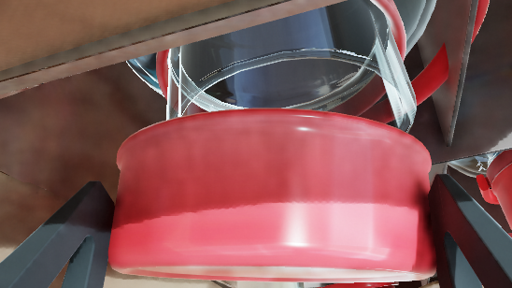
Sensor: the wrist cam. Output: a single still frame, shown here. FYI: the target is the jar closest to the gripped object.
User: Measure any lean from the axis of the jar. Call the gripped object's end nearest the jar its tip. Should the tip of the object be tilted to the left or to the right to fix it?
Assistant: The tip should be tilted to the left.
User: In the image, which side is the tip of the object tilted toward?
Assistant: Right
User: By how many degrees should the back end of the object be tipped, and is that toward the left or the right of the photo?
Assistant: 7°, toward the right.
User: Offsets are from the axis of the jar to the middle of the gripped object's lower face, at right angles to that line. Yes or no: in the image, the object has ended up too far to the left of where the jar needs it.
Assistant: Yes
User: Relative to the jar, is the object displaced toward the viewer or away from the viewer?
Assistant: Toward the viewer
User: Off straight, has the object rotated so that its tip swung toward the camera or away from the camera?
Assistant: Toward the camera
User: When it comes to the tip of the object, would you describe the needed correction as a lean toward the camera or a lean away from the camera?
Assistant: Away
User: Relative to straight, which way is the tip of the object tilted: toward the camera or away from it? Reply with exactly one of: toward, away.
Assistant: toward
